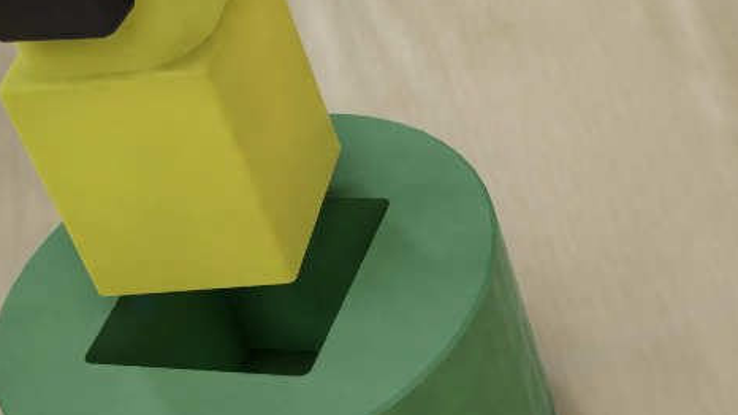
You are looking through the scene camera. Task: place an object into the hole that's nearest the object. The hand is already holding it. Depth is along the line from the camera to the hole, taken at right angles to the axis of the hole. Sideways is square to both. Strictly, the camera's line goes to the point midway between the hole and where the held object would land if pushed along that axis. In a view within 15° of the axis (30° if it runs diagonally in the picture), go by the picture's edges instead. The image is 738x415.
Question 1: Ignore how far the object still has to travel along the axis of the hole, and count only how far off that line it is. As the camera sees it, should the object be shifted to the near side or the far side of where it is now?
the near side
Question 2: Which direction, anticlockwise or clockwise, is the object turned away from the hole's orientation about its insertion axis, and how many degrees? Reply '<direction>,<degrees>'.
anticlockwise,8
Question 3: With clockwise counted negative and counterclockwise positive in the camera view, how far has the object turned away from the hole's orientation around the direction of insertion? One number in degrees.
+8°
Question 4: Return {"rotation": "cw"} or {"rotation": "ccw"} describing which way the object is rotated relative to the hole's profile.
{"rotation": "ccw"}
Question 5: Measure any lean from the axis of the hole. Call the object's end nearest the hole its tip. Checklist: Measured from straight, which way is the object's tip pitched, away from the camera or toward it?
The tip is pitched 2° toward the camera.
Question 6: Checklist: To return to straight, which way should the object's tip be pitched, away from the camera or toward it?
The tip should be pitched 2° away from the camera.
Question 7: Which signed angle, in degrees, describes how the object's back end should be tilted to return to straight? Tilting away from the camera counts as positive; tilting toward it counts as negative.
-2°
